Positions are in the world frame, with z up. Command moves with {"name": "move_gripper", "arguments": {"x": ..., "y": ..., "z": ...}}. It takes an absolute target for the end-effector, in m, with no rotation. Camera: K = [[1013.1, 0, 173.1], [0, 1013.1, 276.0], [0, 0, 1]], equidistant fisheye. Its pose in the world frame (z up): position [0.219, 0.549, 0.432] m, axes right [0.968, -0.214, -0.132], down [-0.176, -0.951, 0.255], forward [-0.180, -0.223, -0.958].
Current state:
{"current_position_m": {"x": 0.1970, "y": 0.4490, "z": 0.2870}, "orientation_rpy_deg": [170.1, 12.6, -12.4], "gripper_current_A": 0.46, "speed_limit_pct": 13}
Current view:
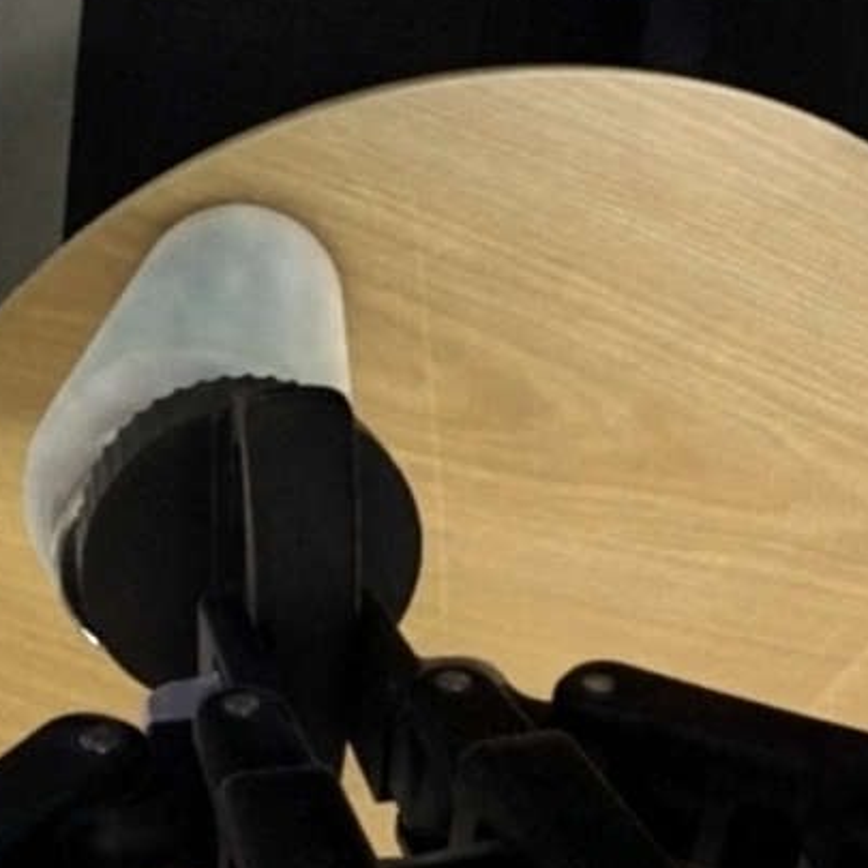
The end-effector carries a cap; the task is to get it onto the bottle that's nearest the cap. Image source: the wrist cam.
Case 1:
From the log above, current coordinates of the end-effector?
{"x": 0.1970, "y": 0.4490, "z": 0.2870}

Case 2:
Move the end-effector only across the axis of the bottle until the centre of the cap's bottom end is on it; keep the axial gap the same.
{"name": "move_gripper", "arguments": {"x": 0.1762, "y": 0.4312, "z": 0.2870}}
